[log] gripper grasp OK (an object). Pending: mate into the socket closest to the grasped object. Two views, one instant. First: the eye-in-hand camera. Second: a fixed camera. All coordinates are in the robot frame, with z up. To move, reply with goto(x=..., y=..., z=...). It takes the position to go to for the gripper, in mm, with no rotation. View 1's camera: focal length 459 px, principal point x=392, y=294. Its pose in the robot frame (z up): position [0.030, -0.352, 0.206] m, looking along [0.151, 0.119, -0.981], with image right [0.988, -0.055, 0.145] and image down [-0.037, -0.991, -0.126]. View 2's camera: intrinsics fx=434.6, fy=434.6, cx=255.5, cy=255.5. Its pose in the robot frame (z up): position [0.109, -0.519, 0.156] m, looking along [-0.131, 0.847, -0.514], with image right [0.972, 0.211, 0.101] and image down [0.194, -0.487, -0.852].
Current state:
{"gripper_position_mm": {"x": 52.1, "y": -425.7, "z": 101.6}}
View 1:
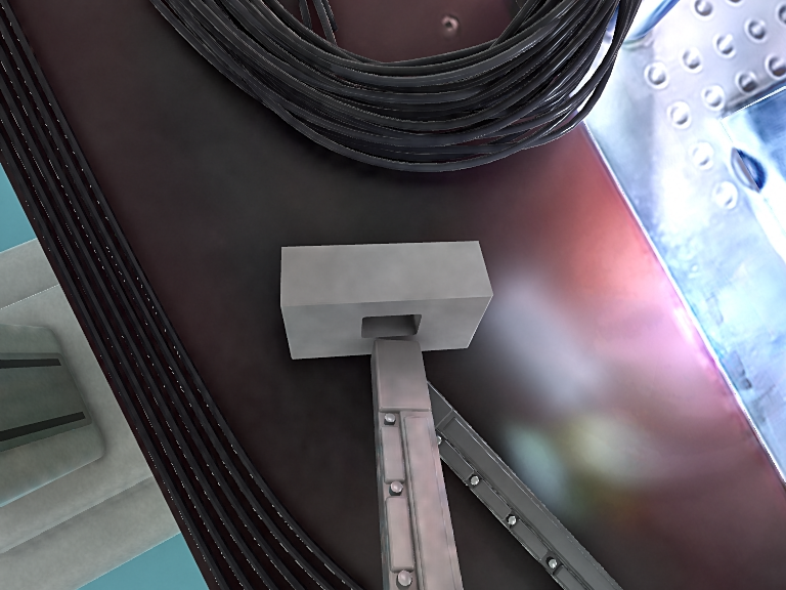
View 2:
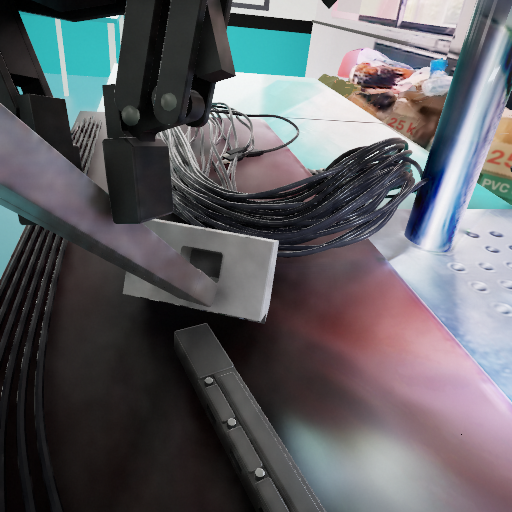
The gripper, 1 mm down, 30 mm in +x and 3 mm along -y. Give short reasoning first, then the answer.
Now at {"x": 52.1, "y": -425.7, "z": 101.6}
Move by {"x": 30.0, "y": -3.0, "z": -1.0}
x: 52.1 + 30.0 = 82.1
y: -425.7 - 3.0 = -428.7
z: 101.6 - 1.0 = 100.6
=> goto(x=82.1, y=-428.7, z=100.6)

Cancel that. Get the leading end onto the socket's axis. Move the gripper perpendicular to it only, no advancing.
goto(x=49.5, y=-420.0, z=113.1)
